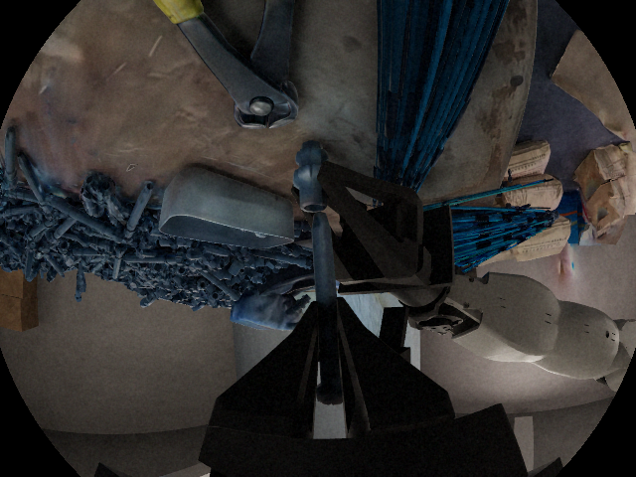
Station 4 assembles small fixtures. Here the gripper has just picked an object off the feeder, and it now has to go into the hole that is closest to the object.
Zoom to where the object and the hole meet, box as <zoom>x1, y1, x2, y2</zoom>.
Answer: <zoom>270, 180, 380, 290</zoom>
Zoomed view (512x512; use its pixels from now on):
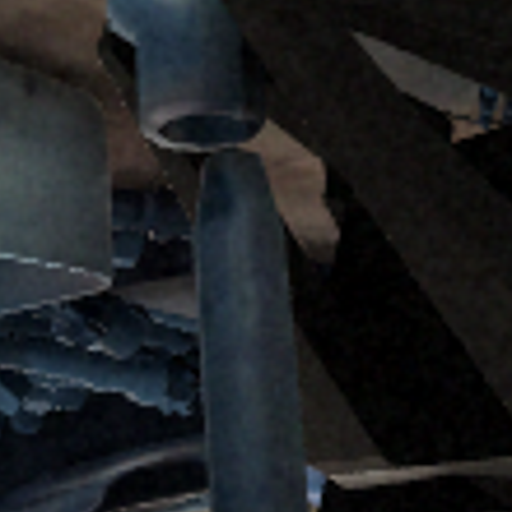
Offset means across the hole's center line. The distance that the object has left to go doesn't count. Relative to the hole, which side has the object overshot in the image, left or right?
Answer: Right
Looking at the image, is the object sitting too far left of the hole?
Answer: No
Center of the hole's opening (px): (202, 129)
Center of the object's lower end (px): (232, 160)
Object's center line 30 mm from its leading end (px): (252, 416)
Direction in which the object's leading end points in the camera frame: [-0.07, -0.97, 0.25]
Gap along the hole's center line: 5.0 mm
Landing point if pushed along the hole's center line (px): (230, 120)
